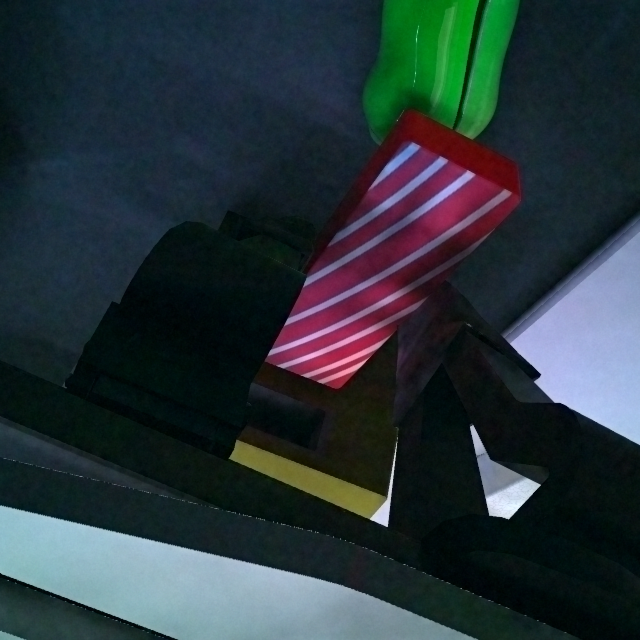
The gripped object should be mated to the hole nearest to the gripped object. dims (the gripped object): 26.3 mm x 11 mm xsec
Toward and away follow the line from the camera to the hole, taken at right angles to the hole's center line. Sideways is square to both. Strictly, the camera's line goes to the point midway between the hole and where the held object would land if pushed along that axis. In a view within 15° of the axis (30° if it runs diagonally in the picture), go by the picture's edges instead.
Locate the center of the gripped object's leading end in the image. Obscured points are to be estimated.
(296, 357)

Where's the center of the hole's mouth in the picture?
(271, 411)

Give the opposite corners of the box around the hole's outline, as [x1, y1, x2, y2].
[212, 372, 326, 451]

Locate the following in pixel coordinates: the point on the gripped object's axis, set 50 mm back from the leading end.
(394, 239)

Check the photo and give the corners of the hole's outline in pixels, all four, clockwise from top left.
(228, 372), (326, 411), (315, 451), (212, 412)

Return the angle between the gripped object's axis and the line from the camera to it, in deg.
41°

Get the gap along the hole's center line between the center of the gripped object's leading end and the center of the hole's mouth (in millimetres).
13.3 mm

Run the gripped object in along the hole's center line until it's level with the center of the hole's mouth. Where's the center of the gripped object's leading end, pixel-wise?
(282, 384)

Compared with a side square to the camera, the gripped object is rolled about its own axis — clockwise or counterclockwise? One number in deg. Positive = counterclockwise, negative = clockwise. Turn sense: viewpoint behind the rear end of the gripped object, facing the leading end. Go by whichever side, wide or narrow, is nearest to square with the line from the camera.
23

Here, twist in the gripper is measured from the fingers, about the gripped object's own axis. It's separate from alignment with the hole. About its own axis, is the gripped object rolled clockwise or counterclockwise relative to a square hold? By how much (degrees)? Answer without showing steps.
counterclockwise, 6°

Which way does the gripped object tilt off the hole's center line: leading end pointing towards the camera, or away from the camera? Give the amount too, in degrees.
0°

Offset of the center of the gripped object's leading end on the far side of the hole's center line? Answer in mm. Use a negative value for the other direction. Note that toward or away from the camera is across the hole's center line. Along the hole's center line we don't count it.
9.8

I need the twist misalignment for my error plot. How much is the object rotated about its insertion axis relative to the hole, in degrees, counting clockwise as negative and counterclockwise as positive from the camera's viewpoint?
6°

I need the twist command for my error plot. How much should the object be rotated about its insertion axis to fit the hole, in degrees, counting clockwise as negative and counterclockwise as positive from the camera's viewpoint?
-6°

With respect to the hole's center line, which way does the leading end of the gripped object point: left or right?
left

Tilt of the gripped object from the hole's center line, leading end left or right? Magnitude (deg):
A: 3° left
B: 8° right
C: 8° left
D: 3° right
C
